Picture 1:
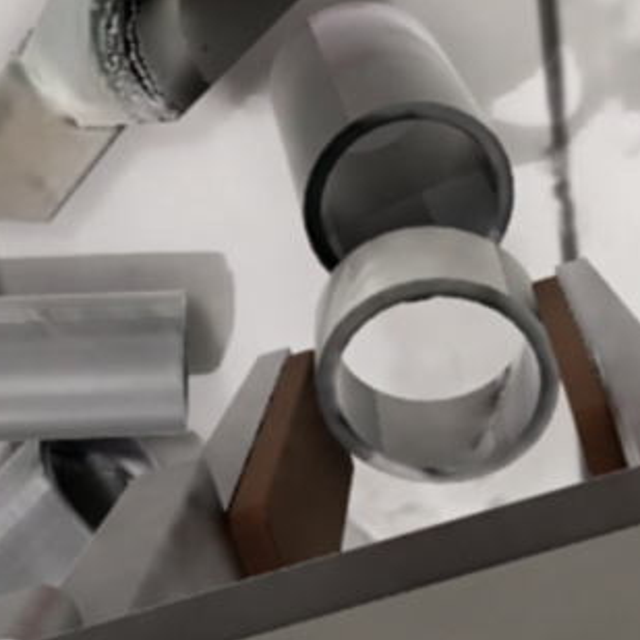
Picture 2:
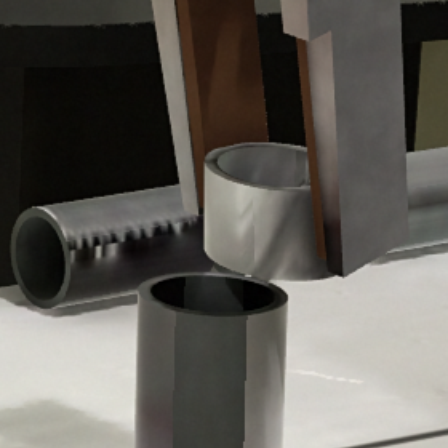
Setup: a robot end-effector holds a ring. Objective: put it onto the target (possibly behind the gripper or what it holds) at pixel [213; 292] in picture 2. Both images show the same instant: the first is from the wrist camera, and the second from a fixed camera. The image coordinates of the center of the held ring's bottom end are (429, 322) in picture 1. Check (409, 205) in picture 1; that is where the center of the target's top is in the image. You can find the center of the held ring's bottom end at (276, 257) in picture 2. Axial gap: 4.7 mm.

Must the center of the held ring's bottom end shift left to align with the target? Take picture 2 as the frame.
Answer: Yes

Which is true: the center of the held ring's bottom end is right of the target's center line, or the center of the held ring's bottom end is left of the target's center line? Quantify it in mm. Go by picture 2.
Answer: Right, 10.6 mm

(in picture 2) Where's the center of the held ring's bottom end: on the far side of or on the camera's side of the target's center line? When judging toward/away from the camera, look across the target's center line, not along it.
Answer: Far side

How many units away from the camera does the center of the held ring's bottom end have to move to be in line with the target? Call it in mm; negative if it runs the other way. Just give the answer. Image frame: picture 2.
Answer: -7.6

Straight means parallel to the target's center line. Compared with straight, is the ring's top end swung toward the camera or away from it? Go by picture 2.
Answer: The top end is swung toward the camera.

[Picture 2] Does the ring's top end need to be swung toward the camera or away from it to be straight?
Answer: The top end needs to be swung away from the camera.
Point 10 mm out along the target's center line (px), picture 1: (421, 241)
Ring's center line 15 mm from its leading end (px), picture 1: (438, 383)
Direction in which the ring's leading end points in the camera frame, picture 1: [-0.05, -0.35, 0.94]
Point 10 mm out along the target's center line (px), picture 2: (216, 236)
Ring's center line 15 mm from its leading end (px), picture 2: (281, 175)
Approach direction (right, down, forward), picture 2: [-0.05, 0.96, 0.29]
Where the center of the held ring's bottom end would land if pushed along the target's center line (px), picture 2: (275, 283)
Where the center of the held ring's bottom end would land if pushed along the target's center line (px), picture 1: (423, 303)

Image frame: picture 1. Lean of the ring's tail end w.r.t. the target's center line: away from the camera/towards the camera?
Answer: Towards

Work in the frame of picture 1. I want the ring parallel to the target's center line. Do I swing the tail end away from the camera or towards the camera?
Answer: Away

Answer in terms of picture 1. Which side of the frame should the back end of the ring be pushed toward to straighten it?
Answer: Right
